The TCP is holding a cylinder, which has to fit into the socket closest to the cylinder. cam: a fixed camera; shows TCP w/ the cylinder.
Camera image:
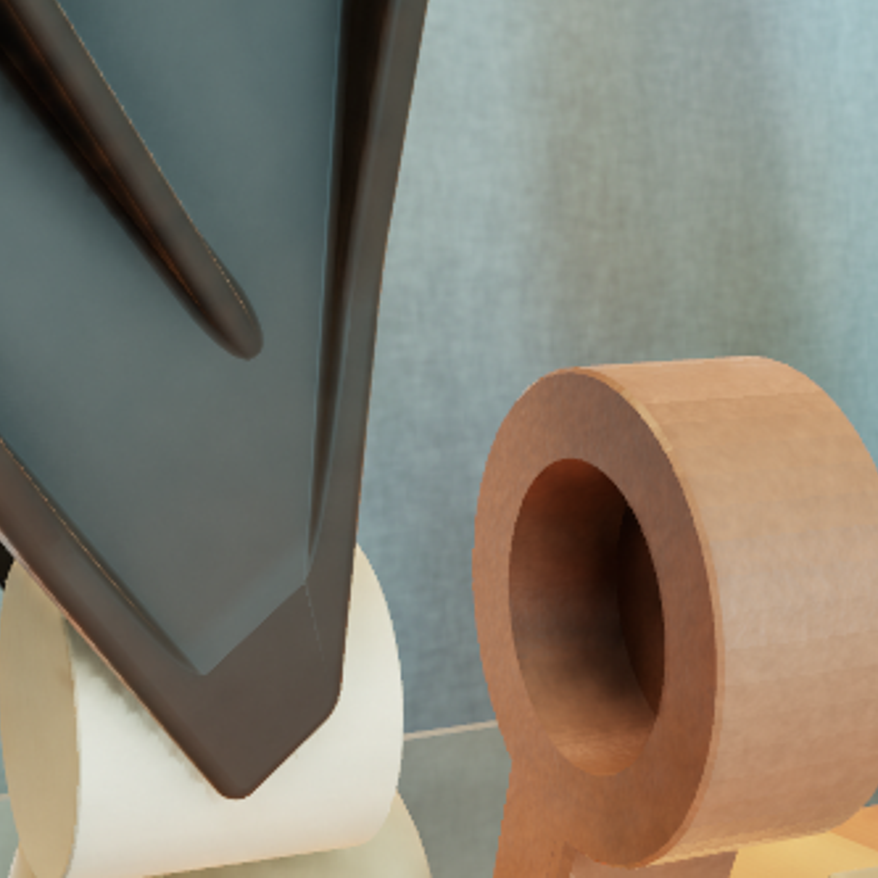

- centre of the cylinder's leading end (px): [341, 683]
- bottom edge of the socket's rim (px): [603, 776]
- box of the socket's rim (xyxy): [508, 458, 664, 775]
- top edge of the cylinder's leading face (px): [325, 526]
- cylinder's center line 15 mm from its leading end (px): [183, 701]
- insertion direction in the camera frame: [0.91, -0.05, 0.42]
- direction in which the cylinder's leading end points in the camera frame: [0.91, -0.03, 0.41]
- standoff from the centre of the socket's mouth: 32.2 mm
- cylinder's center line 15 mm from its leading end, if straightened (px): [183, 704]
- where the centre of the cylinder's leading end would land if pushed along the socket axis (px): [645, 644]

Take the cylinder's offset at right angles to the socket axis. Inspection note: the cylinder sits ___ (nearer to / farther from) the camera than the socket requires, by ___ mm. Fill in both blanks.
Nearer to, 12.1 mm

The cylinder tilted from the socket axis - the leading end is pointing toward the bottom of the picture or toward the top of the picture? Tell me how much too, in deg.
1° down
